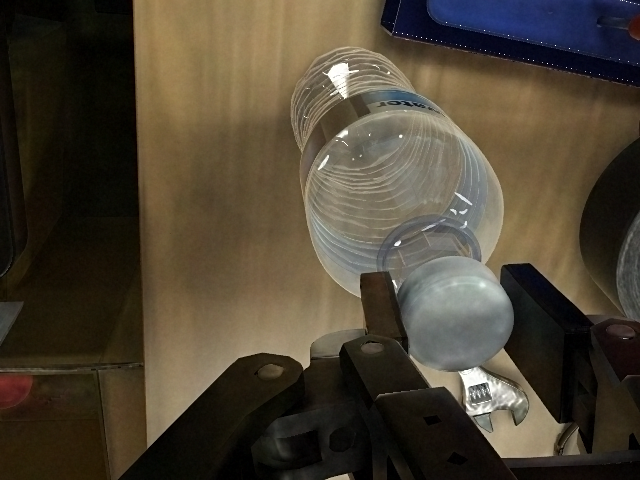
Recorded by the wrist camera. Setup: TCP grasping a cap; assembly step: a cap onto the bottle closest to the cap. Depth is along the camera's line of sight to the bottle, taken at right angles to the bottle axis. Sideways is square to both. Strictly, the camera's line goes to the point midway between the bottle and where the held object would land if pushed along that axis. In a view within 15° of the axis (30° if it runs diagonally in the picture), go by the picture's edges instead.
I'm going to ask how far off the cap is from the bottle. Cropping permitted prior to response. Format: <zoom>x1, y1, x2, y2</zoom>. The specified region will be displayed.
<zoom>350, 220, 530, 400</zoom>
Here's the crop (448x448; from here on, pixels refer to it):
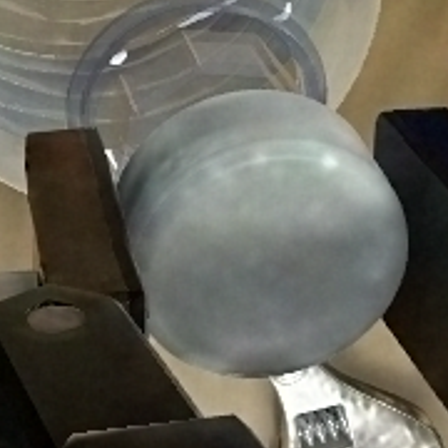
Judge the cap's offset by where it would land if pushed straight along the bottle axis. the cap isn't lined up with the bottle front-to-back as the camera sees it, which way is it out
forward, toward the camera
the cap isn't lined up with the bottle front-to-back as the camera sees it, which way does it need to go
back, away from the camera
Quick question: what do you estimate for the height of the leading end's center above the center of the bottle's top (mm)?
16.0 mm
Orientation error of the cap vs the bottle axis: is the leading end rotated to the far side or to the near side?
Near side
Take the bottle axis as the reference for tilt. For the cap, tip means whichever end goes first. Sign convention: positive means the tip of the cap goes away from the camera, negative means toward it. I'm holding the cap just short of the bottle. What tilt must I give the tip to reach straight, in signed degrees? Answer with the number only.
2
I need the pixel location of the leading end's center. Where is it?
(243, 208)
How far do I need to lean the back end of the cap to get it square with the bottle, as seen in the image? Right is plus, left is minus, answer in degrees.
2°
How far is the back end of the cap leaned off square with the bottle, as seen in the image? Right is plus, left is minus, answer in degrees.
-2°
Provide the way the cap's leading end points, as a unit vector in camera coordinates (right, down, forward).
[-0.05, -0.48, 0.88]
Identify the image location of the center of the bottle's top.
(218, 149)
